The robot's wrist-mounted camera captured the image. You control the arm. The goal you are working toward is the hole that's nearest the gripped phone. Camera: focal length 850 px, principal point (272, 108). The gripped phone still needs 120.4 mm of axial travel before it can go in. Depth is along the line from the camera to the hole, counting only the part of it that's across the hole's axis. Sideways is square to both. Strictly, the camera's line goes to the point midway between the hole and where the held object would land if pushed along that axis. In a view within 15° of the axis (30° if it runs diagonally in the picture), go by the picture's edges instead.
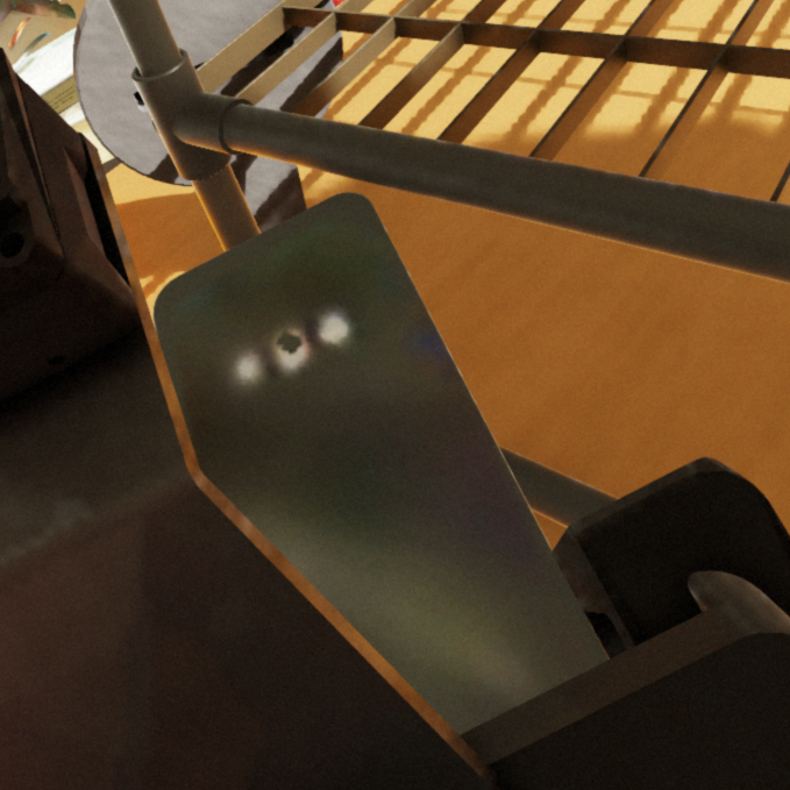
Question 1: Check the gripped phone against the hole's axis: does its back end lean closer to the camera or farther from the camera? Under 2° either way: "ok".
Farther
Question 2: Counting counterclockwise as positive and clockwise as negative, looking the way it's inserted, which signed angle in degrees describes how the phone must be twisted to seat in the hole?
-7.7°
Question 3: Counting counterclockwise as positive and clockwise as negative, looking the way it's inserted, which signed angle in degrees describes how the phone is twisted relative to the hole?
7.7°
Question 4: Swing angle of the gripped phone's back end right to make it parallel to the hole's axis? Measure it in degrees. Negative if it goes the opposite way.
5.3
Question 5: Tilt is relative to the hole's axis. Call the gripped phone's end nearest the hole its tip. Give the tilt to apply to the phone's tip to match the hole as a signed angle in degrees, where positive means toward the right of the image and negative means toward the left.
-5.3°
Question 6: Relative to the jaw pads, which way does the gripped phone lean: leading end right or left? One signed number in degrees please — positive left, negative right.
-1.4
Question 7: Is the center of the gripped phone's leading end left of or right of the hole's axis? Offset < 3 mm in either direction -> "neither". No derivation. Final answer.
Left
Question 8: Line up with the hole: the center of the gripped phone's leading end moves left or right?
Right
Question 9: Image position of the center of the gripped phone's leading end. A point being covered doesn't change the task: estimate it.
(258, 243)
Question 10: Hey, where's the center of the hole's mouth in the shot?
(215, 69)
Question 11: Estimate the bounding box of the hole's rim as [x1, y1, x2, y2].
[132, 24, 295, 113]
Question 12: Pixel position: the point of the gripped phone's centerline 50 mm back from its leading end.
(306, 384)
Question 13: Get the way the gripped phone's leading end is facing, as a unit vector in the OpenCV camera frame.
[-0.25, -0.57, 0.78]
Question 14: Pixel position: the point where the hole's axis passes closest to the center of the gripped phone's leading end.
(305, 226)
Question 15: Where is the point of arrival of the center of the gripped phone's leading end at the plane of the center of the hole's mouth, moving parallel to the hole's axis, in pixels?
(181, 80)
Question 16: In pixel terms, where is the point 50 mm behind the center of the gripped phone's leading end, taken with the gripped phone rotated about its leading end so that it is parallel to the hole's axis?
(313, 359)
